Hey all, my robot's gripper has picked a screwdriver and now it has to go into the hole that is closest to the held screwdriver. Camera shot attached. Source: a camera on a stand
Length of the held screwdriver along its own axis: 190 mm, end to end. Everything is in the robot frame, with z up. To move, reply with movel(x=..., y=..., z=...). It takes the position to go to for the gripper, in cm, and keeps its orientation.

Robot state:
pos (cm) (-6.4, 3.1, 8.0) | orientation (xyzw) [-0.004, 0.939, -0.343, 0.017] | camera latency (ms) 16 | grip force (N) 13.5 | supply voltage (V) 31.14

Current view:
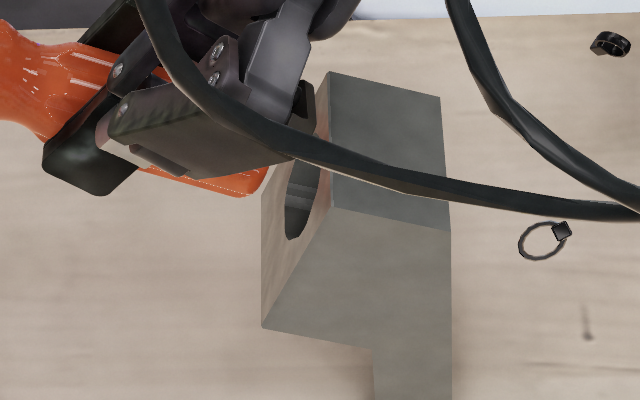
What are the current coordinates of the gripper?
(-6.4, 3.1, 8.0)

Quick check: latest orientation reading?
[-0.004, 0.939, -0.343, 0.017]

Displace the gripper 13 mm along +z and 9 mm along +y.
movel(x=-6.4, y=4.0, z=9.3)
